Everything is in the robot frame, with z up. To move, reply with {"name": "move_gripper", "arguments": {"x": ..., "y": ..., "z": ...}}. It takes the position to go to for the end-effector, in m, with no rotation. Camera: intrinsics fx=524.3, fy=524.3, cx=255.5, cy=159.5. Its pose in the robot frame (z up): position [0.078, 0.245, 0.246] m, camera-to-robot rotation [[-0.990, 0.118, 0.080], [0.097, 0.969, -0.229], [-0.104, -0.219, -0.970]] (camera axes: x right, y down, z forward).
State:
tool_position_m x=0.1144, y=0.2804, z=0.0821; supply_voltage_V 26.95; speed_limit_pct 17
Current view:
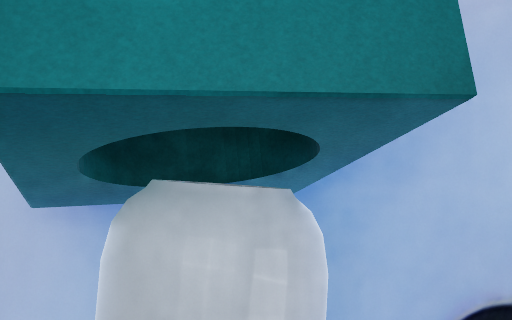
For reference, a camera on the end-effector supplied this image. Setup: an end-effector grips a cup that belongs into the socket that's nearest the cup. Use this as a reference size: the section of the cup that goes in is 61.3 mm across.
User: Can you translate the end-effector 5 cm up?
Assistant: {"name": "move_gripper", "arguments": {"x": 0.1144, "y": 0.2804, "z": 0.1321}}
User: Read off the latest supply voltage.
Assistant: 26.95 V
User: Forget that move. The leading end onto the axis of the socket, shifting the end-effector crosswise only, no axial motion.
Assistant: {"name": "move_gripper", "arguments": {"x": 0.1185, "y": 0.2804, "z": 0.0874}}
